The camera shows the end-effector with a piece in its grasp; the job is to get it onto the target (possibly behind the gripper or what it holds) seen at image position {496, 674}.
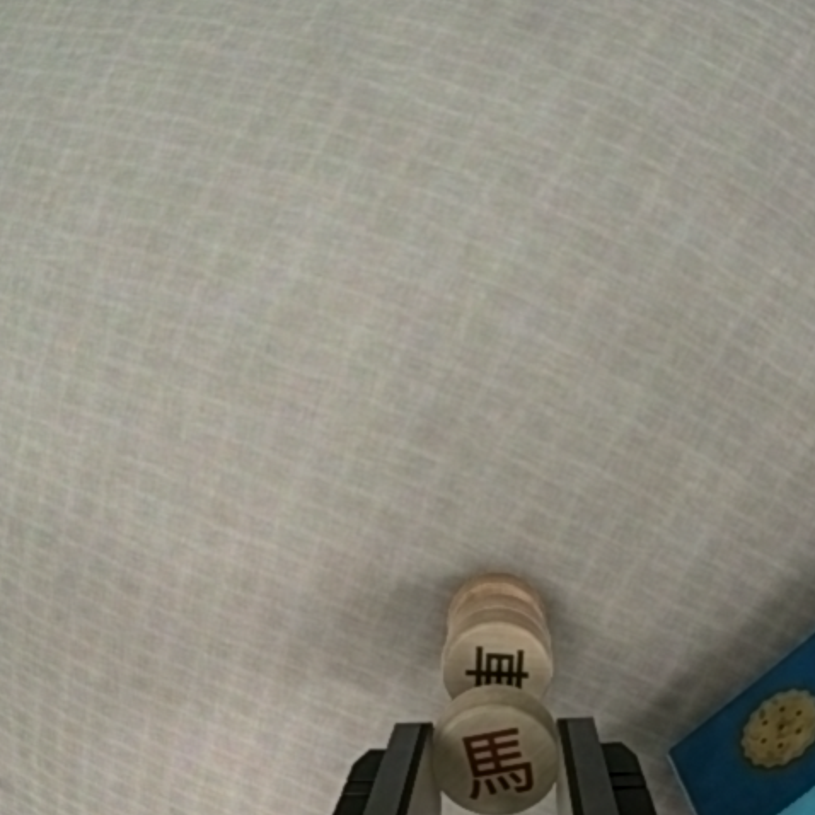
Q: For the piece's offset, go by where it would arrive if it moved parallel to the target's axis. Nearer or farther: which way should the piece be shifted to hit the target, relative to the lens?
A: Nearer
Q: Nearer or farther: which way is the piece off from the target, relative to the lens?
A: Farther
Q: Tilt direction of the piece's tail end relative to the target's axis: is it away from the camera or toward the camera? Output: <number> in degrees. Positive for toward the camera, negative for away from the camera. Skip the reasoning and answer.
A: 2.4
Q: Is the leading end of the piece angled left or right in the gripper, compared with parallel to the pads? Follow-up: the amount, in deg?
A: 0.1 degrees left
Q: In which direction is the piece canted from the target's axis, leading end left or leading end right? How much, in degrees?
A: 0.4 degrees right
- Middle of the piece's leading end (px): (496, 738)
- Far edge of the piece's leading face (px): (495, 789)
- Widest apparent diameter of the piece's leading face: 122 px
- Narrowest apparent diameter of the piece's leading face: 106 px
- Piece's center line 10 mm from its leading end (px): (495, 764)
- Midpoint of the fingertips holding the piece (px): (495, 781)
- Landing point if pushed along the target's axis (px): (497, 697)
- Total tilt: 2.4 degrees
